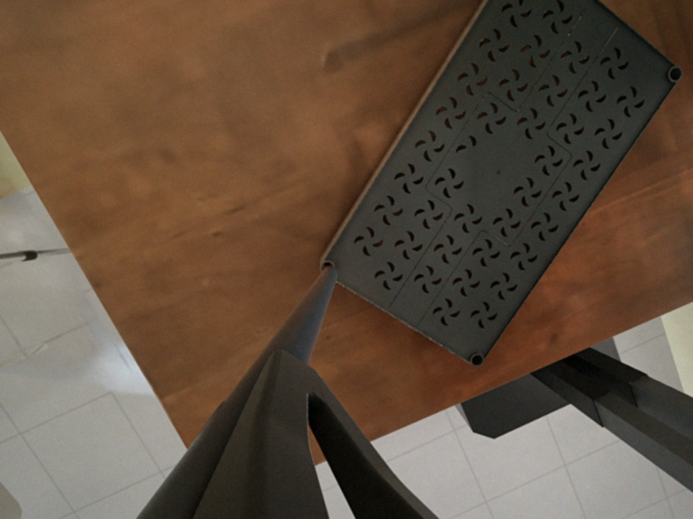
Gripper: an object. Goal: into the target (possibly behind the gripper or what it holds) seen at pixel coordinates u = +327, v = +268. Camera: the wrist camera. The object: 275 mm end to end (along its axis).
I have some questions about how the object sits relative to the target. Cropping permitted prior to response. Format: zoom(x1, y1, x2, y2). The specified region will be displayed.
zoom(290, 220, 390, 320)
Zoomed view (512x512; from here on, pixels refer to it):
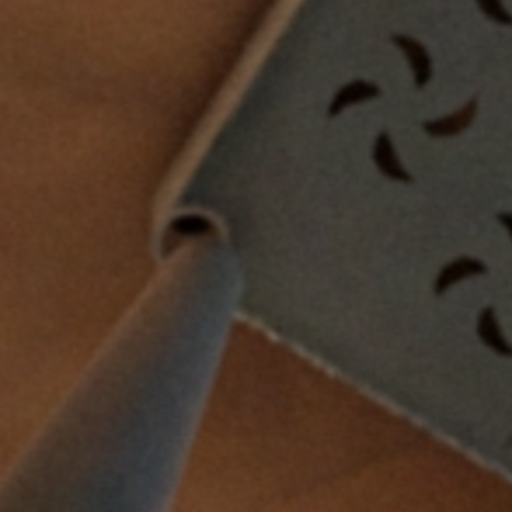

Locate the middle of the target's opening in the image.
(190, 244)

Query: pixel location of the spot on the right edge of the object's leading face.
(239, 268)

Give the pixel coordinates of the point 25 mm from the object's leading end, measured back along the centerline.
(199, 287)

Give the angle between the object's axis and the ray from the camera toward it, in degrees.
9

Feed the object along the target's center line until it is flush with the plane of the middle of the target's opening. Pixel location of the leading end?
(208, 262)

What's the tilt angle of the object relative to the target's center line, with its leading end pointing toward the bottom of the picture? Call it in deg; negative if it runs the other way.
1

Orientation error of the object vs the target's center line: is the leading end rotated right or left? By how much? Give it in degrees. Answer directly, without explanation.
4° right

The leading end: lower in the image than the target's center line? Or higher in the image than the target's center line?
Lower

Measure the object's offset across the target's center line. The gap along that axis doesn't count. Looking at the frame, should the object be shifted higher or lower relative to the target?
Higher
